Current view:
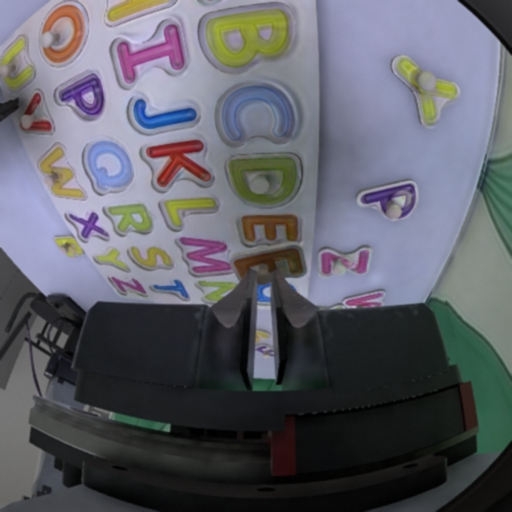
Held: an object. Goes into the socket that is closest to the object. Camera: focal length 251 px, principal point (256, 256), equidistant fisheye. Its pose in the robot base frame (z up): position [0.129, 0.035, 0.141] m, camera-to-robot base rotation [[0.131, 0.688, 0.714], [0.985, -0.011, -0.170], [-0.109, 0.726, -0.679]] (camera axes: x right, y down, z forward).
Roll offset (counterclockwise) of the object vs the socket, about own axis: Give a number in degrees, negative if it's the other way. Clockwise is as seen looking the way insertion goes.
+9
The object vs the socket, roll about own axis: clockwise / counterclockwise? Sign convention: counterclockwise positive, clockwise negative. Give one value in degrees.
+9
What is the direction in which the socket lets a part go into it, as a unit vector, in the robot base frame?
[0.00, 0.00, -1.00]
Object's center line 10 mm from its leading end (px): (269, 276)
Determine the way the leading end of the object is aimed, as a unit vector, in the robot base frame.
[-0.01, -0.10, -0.99]
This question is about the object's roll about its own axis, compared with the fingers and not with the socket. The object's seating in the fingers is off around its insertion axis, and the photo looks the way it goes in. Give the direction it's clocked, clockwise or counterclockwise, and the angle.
counterclockwise, 15°
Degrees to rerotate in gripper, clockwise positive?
+15°
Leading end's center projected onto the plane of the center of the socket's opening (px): (272, 231)
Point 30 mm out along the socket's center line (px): (266, 263)
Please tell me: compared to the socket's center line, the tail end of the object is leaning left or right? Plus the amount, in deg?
Right, 6 deg
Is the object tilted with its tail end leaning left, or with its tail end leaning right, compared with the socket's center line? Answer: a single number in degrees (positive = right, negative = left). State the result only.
+6
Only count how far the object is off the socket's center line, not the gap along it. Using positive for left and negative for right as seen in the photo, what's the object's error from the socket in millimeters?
-1.9 mm
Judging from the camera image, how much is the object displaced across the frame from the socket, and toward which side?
1.9 mm toward the right
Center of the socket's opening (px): (269, 231)
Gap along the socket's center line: 31.1 mm
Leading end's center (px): (269, 264)
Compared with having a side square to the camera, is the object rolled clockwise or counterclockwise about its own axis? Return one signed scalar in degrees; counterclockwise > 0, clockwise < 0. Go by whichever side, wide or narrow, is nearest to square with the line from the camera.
+13
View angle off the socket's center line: 41 deg
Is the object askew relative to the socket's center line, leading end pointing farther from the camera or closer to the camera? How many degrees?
0 deg
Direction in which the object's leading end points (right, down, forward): [0.01, -0.73, 0.69]
